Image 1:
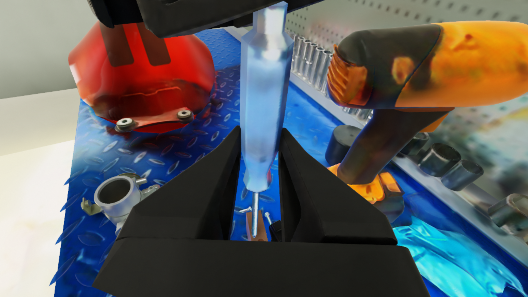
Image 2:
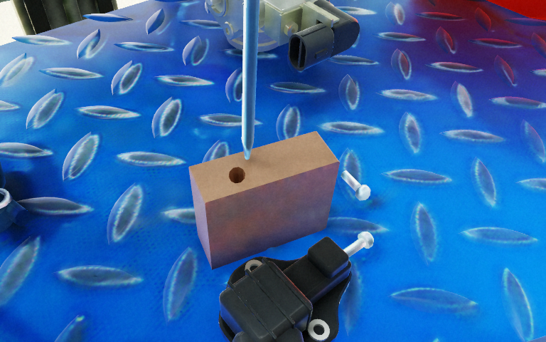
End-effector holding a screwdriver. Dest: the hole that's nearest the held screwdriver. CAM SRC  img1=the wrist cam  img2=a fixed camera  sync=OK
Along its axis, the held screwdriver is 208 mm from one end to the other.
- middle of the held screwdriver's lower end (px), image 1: (254, 236)
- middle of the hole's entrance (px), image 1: (261, 241)
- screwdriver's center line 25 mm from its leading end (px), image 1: (254, 226)
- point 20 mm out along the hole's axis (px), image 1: (262, 233)
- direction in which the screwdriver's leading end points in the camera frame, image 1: [-0.06, 0.71, 0.70]
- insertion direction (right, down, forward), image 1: [-0.07, 0.71, 0.70]
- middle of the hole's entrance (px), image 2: (236, 175)
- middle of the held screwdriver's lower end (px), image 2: (247, 157)
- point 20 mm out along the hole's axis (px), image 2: (235, 130)
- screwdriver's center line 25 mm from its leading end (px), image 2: (247, 100)
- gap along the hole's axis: 0.1 mm
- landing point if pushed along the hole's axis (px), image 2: (247, 157)
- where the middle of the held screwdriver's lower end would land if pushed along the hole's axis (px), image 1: (254, 236)
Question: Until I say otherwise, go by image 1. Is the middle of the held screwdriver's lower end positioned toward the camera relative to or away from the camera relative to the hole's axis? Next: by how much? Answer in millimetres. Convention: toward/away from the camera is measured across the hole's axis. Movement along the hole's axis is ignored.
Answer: away, 4.0 mm
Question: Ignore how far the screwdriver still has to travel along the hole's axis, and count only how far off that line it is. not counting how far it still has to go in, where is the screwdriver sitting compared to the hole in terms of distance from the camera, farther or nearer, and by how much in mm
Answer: farther, 4.0 mm
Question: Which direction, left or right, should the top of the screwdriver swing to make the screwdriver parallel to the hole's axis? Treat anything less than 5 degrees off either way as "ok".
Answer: ok
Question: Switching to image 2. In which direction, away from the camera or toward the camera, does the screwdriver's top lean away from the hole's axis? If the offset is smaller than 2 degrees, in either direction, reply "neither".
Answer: neither
